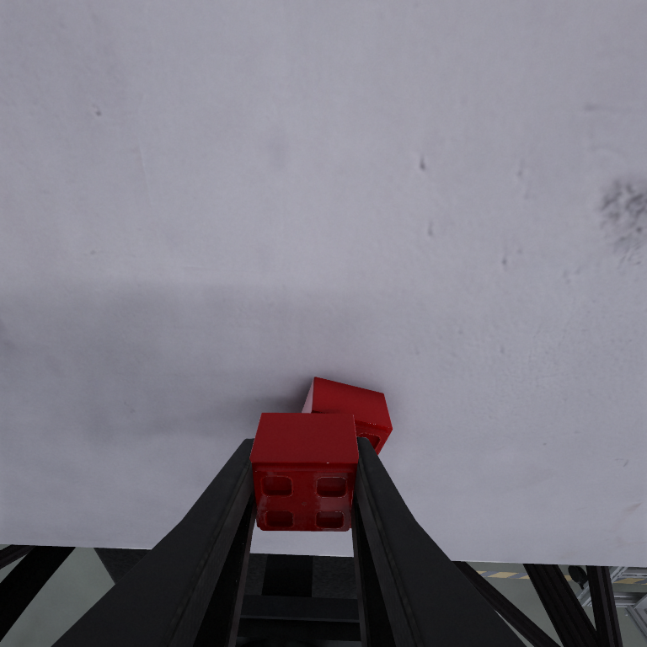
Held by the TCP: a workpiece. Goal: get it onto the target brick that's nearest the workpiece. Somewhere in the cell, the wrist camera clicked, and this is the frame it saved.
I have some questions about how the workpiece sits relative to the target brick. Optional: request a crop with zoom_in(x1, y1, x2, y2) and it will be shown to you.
zoom_in(170, 300, 460, 590)
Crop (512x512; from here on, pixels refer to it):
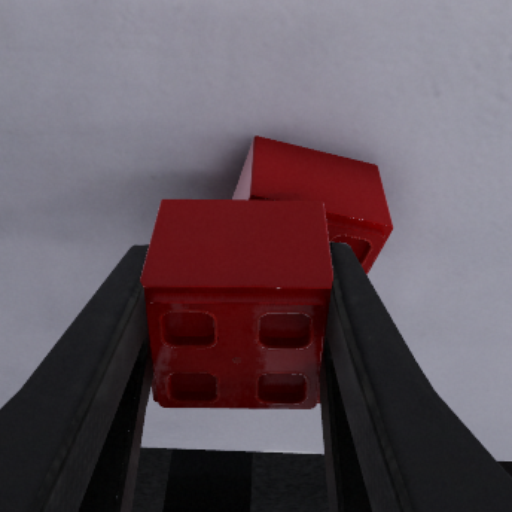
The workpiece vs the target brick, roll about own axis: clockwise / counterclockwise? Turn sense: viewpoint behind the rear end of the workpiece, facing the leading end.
counterclockwise
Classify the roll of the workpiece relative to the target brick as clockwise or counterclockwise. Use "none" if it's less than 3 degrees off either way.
counterclockwise
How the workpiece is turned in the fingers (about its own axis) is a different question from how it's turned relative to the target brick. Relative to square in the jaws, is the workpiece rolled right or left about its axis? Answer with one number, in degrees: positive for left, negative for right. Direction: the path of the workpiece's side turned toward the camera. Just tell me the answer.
1
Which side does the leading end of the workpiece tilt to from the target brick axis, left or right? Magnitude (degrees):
left, 1 degree
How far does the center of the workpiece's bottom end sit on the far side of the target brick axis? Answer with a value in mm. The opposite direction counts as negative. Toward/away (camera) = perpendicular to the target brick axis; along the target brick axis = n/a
-6.9
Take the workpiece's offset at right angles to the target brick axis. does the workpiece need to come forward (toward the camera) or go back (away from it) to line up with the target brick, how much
back, 6.9 mm
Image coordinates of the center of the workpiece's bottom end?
x=242, y=257
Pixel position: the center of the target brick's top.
x=300, y=268
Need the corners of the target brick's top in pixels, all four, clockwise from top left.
x=254, y=206, x=388, y=237, x=340, y=321, x=220, y=297
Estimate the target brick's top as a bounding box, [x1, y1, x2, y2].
[220, 206, 388, 321]
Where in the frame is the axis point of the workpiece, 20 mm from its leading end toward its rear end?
x=237, y=354
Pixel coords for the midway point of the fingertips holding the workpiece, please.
x=240, y=264
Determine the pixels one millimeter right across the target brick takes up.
4.7
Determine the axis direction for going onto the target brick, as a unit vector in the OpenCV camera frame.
[0.01, -0.46, 0.89]
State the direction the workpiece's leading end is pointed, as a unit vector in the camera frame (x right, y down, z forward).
[0.00, -0.44, 0.90]
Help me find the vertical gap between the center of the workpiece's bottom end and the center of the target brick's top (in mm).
3.1 mm
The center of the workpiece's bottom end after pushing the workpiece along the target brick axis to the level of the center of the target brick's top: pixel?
x=243, y=245
